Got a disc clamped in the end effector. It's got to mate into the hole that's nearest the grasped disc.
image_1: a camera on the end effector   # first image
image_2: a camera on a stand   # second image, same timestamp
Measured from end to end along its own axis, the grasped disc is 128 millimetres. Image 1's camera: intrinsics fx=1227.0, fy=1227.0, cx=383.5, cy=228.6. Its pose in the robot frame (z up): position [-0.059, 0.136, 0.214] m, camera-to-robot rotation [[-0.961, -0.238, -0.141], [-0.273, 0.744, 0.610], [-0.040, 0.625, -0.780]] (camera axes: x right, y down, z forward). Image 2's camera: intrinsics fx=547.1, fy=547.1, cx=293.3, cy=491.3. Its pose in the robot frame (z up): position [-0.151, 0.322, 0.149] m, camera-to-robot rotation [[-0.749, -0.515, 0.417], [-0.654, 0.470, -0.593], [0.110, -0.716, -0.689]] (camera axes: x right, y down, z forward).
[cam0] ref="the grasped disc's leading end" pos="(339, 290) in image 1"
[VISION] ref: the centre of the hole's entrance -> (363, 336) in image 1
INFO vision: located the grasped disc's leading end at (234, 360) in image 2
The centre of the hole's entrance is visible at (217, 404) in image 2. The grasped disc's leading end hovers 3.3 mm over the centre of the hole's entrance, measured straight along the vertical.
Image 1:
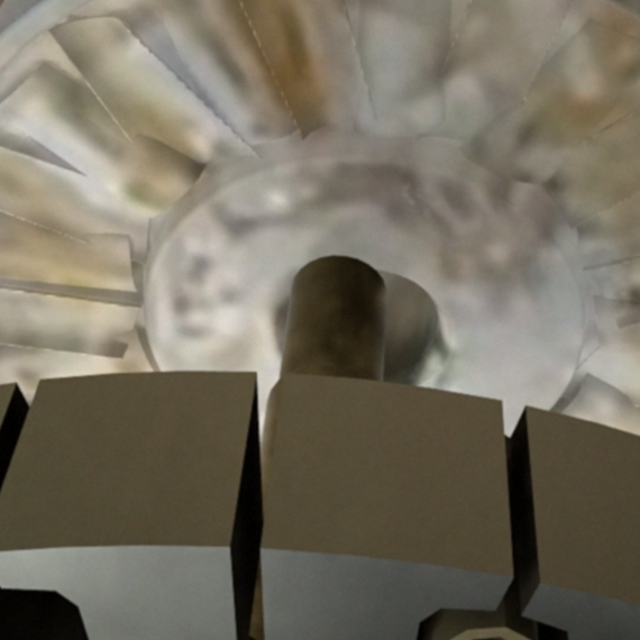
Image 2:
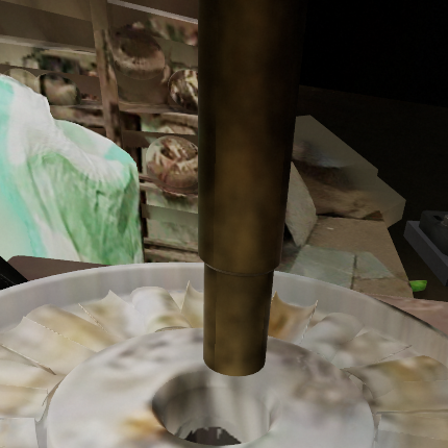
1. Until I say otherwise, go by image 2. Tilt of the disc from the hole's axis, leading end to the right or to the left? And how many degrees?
1° left

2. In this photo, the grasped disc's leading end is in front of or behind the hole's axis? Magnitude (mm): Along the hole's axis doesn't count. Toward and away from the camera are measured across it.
11.7 mm behind

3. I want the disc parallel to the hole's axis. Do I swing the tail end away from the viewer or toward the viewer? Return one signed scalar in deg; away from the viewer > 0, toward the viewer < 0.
0

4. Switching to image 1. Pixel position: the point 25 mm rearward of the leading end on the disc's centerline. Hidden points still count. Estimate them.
(327, 426)

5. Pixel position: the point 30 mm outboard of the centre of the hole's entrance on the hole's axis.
(350, 500)

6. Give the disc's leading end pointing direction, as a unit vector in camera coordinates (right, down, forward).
[0.03, -0.62, 0.78]

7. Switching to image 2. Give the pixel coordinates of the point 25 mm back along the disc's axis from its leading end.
(240, 239)

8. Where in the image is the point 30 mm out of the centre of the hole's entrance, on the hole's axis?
(220, 253)

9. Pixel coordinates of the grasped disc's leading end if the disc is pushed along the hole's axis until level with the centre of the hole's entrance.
(233, 373)

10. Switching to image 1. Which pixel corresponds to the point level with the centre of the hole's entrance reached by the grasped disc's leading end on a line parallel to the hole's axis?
(340, 275)

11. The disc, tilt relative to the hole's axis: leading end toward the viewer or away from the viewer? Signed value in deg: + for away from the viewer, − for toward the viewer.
0

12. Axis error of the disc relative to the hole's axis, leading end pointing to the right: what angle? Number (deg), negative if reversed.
-1
